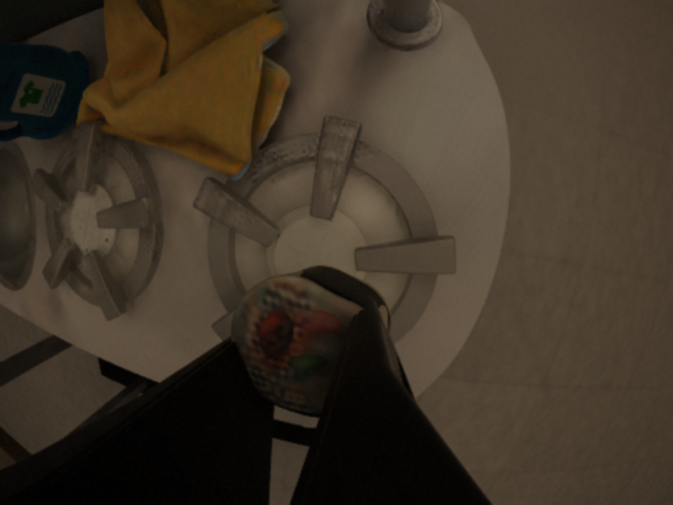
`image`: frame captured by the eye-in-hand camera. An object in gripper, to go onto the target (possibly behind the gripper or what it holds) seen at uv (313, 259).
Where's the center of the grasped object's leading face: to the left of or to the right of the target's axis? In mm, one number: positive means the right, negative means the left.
23.3

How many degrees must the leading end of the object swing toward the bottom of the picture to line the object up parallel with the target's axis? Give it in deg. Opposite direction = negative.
0

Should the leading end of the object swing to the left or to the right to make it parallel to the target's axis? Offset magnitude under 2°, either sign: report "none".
none

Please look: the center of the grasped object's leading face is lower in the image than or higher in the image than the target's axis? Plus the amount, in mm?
higher, 0.8 mm
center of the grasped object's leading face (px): (331, 324)
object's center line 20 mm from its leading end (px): (315, 360)
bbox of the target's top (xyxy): [274, 217, 355, 298]
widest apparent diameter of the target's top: 83 px
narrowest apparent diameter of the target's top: 79 px
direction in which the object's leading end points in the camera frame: [0.16, -0.19, 0.97]
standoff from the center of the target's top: 84.1 mm
